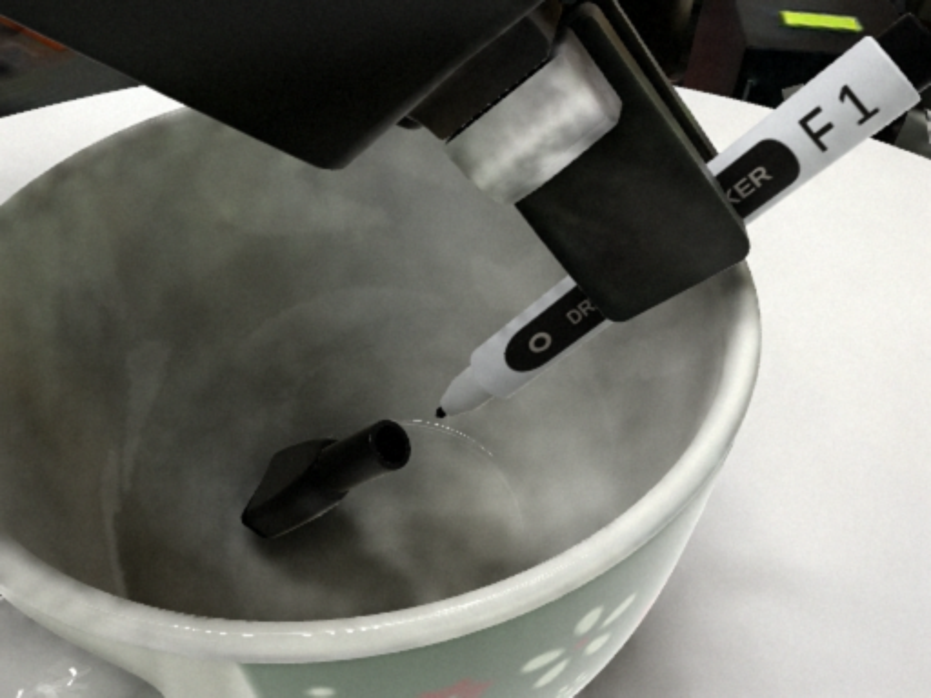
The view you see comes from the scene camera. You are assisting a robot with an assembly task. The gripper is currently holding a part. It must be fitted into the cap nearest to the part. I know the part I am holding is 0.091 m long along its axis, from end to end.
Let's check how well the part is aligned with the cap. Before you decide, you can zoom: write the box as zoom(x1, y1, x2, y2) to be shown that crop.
zoom(330, 280, 570, 520)
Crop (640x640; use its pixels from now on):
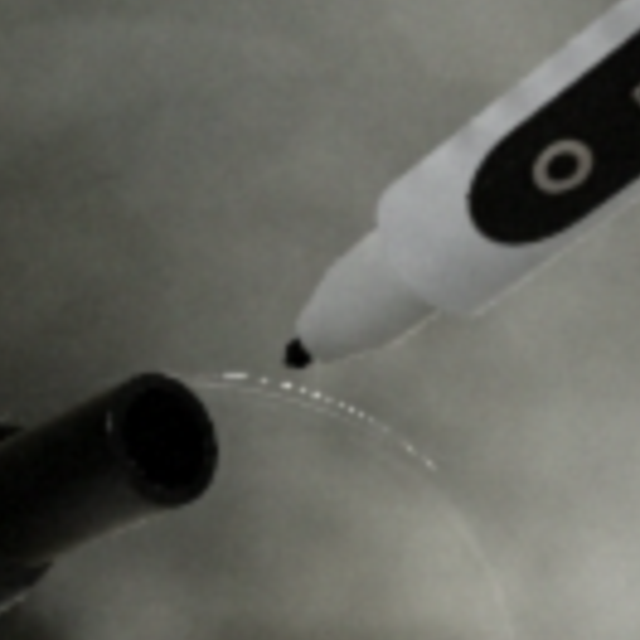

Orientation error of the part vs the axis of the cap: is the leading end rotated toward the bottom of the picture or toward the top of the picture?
down

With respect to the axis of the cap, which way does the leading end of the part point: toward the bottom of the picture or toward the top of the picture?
down

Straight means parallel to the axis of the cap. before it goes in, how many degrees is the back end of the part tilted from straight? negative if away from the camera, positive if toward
-4°

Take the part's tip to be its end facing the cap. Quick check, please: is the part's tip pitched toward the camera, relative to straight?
Yes

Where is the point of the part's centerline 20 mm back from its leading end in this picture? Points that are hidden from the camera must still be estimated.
x=477, y=217

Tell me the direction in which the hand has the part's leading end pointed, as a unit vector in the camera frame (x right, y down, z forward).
[-0.64, 0.52, 0.56]

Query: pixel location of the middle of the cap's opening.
x=165, y=438

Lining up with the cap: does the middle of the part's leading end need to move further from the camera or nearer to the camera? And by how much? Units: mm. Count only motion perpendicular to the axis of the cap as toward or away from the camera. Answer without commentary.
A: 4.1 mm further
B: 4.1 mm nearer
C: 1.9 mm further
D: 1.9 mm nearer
D

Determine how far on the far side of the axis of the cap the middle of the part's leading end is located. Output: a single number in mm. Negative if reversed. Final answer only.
1.9

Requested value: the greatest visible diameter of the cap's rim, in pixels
102

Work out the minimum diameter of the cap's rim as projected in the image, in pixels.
77
